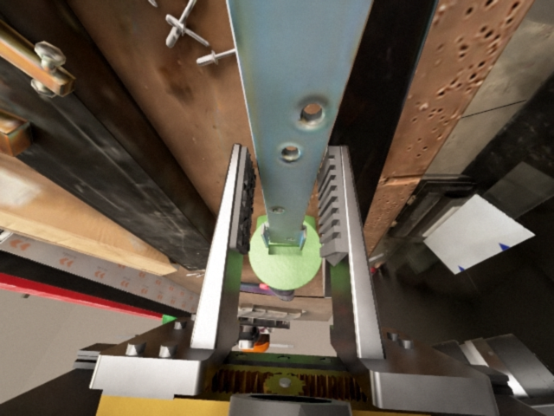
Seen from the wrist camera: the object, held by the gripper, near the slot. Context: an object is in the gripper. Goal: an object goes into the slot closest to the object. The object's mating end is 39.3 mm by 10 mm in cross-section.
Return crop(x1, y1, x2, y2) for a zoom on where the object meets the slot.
crop(220, 160, 320, 260)
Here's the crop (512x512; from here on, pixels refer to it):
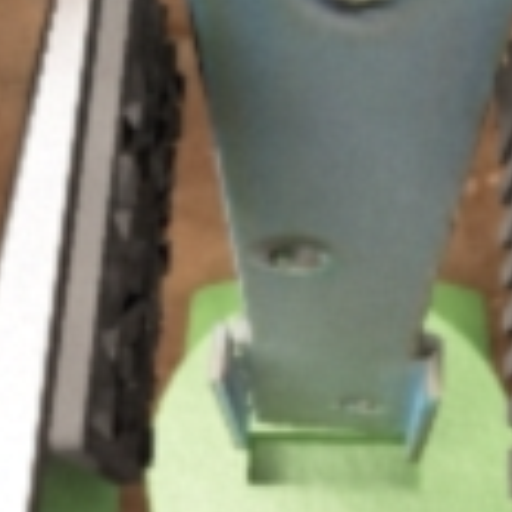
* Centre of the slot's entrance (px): (333, 459)
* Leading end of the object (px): (329, 435)
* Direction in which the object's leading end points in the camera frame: [0.03, 0.41, 0.91]
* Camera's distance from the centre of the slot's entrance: 23.5 cm
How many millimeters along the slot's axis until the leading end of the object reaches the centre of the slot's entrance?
Can't tell exactly from nearly end-on: probably 23 to 47 mm. A side view would help.
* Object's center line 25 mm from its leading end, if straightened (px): (326, 410)
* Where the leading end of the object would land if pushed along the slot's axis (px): (331, 458)
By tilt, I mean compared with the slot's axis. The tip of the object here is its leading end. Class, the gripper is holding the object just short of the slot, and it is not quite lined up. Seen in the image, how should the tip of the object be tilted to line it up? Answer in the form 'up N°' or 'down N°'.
up 2°
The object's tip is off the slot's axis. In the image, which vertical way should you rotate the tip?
Up
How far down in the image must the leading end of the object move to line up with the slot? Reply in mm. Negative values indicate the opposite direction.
0.1
